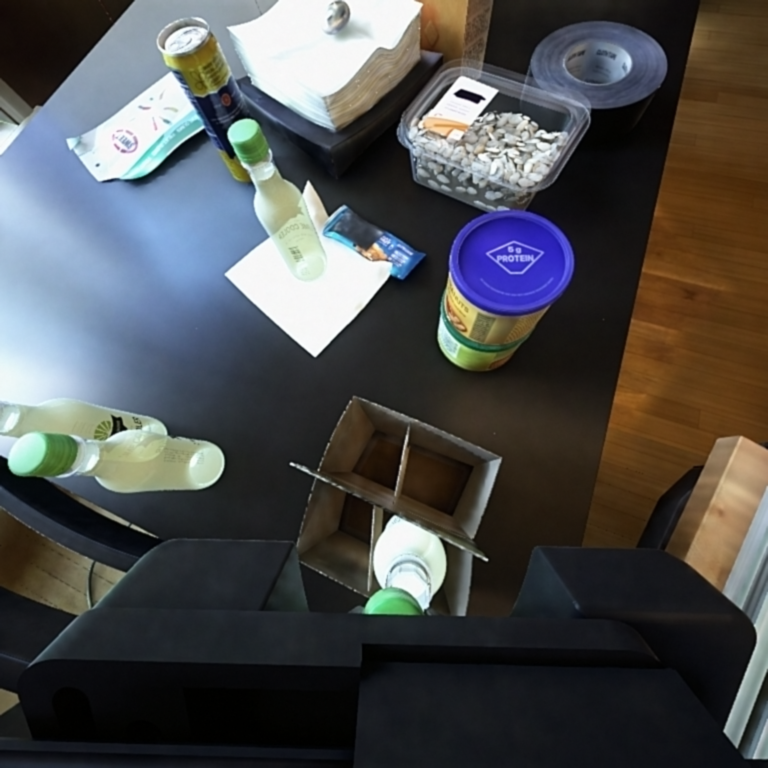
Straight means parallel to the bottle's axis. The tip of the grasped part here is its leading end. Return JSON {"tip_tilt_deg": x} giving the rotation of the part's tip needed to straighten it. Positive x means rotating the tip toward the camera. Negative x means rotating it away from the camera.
{"tip_tilt_deg": 6}

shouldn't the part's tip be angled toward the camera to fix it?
yes

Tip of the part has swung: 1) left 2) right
1

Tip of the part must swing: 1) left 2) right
2

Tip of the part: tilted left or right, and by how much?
Left by 5°

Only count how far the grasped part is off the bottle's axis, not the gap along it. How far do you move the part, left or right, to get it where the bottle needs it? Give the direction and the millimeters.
4.8 mm right

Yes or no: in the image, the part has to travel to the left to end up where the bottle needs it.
No

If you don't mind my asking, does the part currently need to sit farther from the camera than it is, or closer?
closer

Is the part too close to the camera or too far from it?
Too far
